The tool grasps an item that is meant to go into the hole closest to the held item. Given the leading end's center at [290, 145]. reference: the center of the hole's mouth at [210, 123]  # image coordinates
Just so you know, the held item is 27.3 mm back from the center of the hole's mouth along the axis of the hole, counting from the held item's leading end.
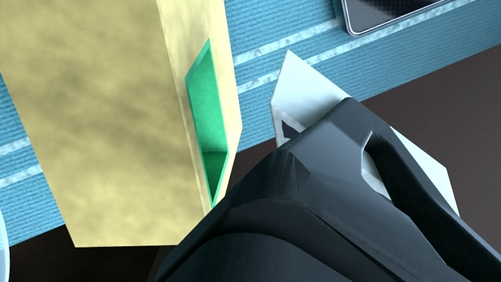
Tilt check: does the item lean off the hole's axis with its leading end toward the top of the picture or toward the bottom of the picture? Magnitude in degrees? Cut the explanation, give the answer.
0°

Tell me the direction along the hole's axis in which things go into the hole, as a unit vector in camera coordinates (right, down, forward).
[-0.99, 0.05, 0.09]

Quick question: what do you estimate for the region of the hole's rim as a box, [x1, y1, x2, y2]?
[187, 46, 227, 203]

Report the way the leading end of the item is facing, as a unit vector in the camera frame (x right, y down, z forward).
[-0.98, 0.05, 0.20]

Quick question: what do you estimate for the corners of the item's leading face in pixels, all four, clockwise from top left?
[286, 48], [305, 172], [294, 244], [268, 103]

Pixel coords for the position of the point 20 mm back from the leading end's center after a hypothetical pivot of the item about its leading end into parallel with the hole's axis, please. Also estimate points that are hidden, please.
[370, 141]

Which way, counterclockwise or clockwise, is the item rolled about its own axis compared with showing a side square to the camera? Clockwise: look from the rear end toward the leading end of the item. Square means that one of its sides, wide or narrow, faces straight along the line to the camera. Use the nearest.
Counterclockwise

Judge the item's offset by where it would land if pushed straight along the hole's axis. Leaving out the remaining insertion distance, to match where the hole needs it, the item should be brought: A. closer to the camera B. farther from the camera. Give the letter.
B

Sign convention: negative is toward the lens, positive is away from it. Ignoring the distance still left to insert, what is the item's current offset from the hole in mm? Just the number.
-27.2

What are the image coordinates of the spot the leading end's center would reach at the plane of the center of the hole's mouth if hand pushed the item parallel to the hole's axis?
[185, 149]

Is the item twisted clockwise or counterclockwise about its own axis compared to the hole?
Counterclockwise

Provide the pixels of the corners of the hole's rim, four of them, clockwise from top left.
[209, 46], [227, 151], [212, 203], [187, 84]

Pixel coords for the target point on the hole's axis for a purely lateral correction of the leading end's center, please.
[295, 119]

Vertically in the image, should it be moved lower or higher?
Higher

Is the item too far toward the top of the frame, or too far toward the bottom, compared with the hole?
Too far toward the bottom

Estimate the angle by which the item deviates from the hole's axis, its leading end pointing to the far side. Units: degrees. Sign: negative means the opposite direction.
6

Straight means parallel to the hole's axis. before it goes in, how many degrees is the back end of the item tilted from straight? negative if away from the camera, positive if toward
+6°
